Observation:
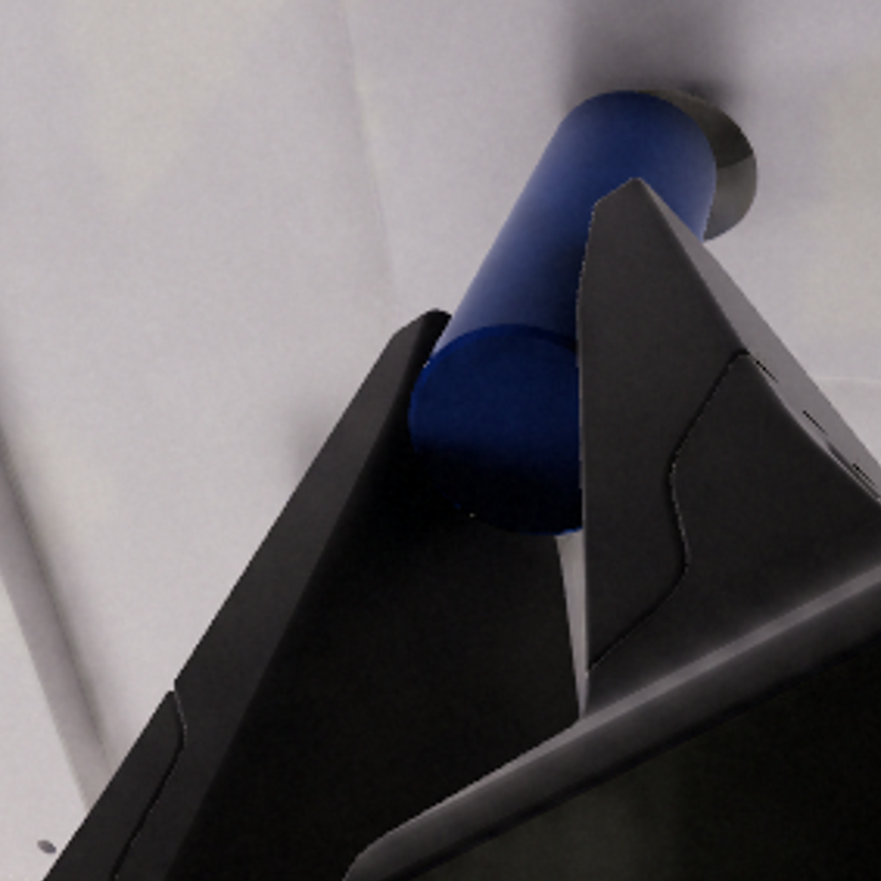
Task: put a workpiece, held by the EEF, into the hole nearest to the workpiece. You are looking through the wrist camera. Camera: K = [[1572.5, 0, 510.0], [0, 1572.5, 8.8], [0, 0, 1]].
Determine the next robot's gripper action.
Tilt the workpiece's rear end 13° away from the camera, pivoting on its leading end. Move the workpiece 3 mm right. Then guide it straight in.
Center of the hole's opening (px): [666, 169]
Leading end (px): [632, 167]
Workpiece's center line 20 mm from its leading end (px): [597, 253]
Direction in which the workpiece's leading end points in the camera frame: [0.22, -0.26, 0.94]
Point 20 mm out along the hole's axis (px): [619, 295]
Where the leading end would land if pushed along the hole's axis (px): [637, 154]
